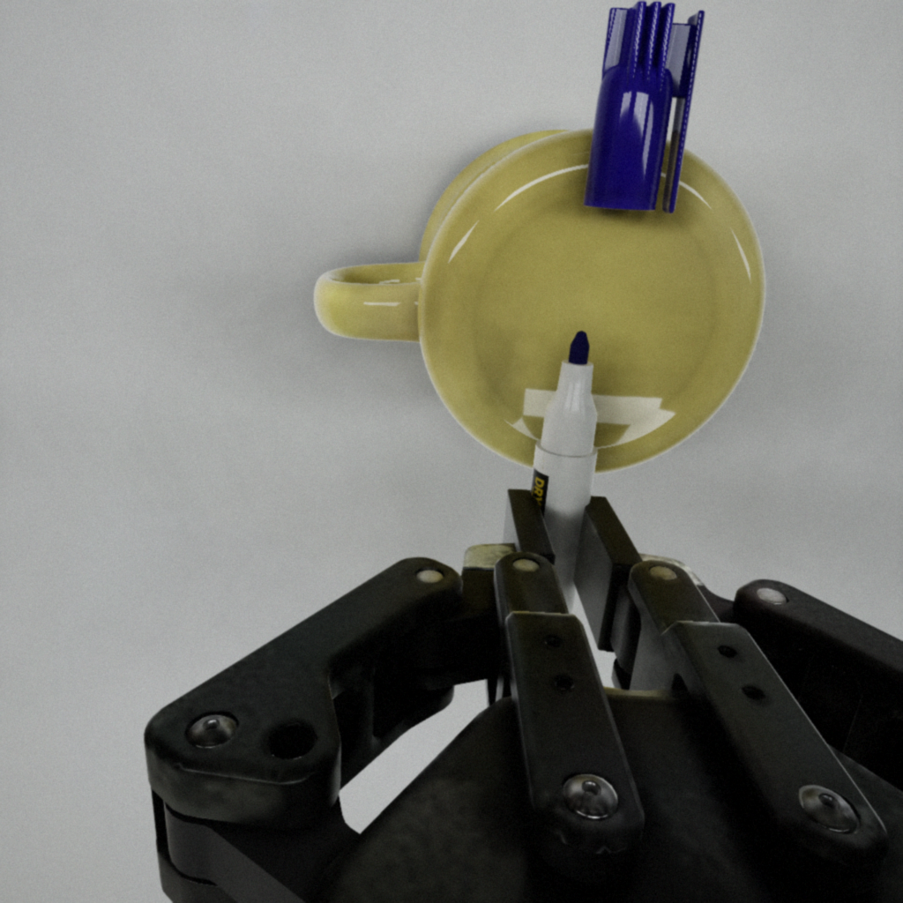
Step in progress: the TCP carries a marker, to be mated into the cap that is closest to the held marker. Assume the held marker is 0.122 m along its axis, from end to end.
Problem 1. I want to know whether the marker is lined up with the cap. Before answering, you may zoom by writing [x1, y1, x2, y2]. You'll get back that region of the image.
[480, 170, 780, 470]
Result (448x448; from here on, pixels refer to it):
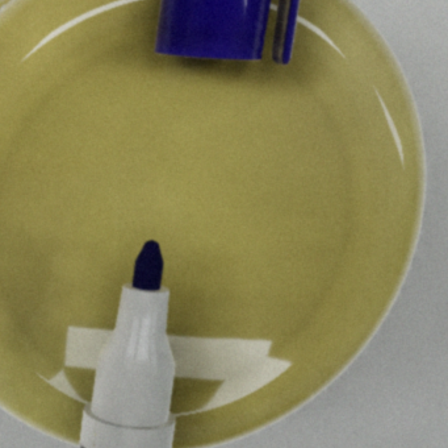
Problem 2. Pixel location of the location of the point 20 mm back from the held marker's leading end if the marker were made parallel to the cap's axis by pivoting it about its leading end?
(136, 361)
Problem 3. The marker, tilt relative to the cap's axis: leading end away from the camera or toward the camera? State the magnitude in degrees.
3.1° away
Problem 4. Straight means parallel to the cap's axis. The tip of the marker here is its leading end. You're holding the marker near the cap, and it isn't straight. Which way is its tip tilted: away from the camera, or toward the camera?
away
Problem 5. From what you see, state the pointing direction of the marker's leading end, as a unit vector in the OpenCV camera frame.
[0.07, -0.94, -0.34]
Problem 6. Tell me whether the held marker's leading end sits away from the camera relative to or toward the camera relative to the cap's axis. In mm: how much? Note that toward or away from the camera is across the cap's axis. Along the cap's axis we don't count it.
Hard to tell from this view: probably between 21.0 mm toward and 0.0 mm. A closer look or another angle would help.
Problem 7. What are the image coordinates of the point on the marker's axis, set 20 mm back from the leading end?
(136, 363)
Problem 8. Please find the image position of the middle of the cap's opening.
(206, 56)
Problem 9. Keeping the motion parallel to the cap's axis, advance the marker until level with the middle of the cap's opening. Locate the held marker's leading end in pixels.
(177, 56)
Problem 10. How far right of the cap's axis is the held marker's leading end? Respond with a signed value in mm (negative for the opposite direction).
-4.3
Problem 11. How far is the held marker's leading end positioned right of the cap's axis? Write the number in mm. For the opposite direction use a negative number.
-4.3
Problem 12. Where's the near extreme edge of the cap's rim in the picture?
(207, 58)
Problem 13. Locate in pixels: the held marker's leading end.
(152, 239)
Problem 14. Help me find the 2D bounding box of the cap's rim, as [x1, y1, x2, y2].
[162, 53, 252, 60]
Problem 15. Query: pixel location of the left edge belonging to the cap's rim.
(161, 53)
